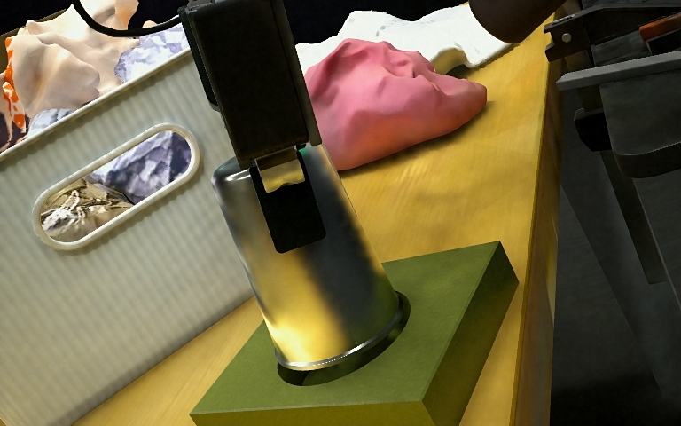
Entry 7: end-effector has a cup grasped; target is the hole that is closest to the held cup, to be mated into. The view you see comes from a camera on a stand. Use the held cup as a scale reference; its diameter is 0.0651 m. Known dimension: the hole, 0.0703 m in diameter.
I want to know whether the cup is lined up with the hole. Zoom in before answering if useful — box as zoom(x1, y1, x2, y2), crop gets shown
zoom(150, 150, 420, 420)
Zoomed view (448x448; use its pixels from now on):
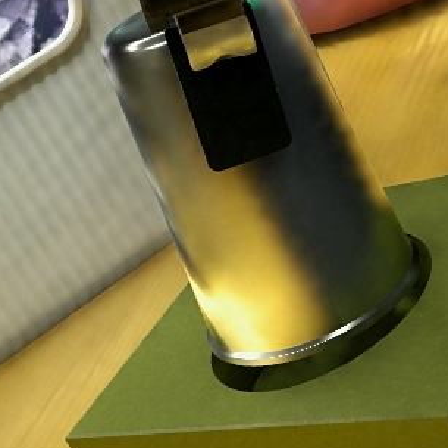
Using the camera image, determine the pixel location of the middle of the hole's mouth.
(319, 306)
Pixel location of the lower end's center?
(314, 296)
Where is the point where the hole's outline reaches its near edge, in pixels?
(350, 361)
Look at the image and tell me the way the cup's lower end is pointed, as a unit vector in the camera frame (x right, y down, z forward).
[0.37, 0.88, 0.30]
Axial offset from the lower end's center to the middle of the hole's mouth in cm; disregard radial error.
0.4 cm
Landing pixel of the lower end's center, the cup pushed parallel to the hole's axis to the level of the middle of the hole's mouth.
(319, 306)
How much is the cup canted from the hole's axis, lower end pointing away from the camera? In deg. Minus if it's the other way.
-1.4
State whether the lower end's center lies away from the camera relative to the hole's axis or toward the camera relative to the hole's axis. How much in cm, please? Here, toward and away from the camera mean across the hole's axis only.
0.0 cm
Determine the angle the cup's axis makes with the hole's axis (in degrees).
5.5°
